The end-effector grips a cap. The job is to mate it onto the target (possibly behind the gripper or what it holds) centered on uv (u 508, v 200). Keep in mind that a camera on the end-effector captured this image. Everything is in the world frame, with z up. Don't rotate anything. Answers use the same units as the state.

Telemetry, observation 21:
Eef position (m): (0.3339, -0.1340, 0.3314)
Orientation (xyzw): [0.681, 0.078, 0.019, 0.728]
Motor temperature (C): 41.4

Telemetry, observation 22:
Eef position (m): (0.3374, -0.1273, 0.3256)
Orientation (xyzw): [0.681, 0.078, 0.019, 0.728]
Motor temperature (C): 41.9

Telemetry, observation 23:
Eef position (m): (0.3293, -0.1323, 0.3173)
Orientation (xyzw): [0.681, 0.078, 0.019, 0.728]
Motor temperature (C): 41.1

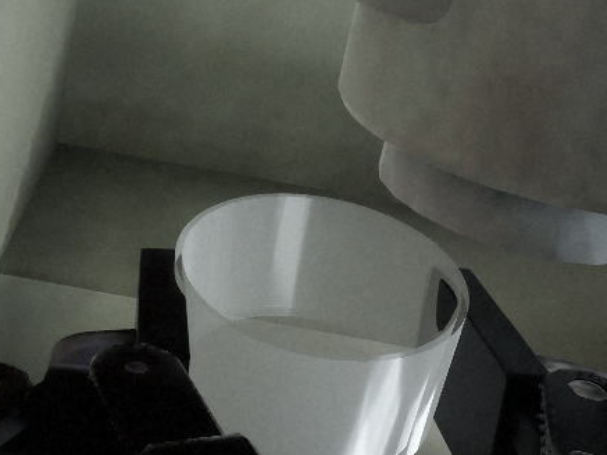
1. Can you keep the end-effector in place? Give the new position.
(0.3293, -0.1323, 0.3173)
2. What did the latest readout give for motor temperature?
41.1 C
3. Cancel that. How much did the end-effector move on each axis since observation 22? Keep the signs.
(-0.0081, -0.0050, -0.0083)
